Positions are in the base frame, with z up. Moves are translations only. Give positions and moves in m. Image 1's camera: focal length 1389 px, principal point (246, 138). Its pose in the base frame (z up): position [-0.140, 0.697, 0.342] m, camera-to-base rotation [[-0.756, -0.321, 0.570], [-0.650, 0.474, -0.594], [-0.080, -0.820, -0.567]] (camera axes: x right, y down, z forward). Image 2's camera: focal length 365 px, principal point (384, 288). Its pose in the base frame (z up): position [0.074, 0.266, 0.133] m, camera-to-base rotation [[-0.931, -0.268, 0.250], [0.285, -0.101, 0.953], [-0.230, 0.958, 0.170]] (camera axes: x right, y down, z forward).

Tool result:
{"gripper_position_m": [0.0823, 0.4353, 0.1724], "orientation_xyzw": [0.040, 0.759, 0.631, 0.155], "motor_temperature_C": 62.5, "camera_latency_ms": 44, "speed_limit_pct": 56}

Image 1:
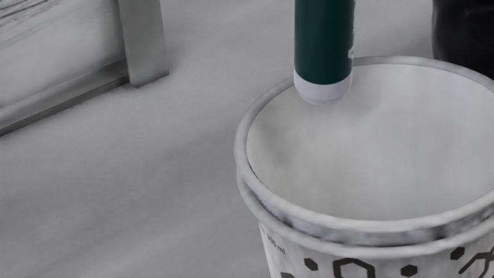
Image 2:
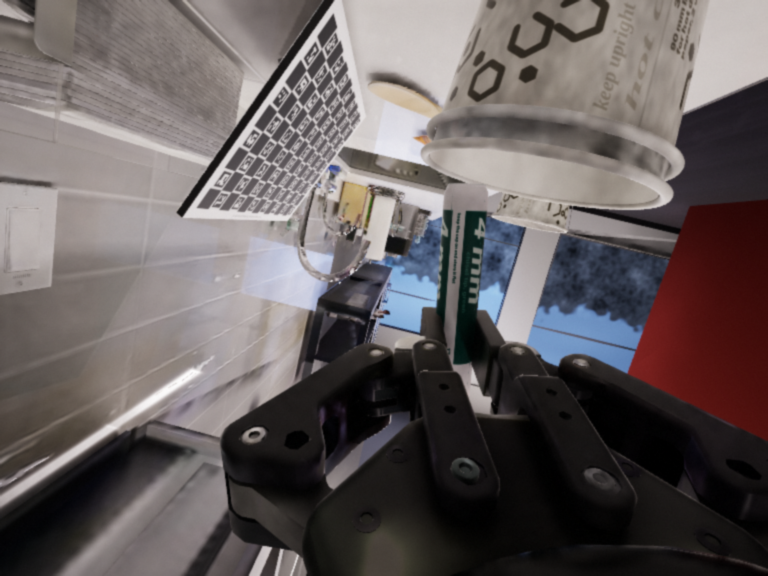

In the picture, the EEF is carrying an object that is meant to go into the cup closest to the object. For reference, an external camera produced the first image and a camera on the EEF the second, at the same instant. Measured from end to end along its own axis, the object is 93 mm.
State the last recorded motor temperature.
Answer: 62.5 C
